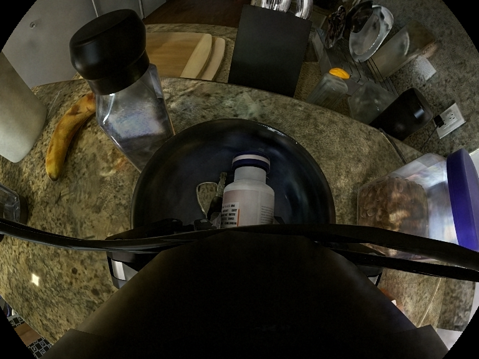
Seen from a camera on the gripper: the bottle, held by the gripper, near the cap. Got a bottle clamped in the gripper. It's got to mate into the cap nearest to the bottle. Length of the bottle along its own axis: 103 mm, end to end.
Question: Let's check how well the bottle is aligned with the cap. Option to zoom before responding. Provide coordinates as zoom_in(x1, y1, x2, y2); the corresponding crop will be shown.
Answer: zoom_in(200, 130, 300, 230)
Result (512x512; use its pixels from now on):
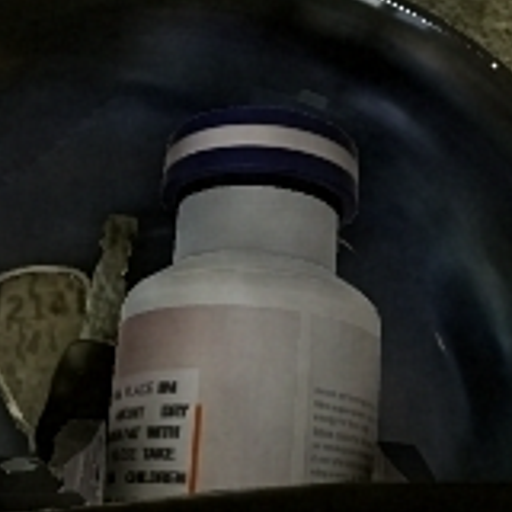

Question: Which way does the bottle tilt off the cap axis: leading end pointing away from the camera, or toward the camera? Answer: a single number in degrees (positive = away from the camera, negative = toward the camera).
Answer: 0

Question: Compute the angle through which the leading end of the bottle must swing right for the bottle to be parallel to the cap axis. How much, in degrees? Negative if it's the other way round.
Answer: 0
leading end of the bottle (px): (257, 216)
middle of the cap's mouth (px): (259, 208)
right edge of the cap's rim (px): (346, 213)
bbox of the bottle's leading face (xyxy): [178, 185, 337, 244]
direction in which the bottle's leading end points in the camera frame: [0.08, -0.94, 0.32]
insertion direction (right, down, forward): [0.08, -0.94, 0.33]
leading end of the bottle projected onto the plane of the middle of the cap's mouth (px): (258, 204)
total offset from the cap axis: 0.0016 m
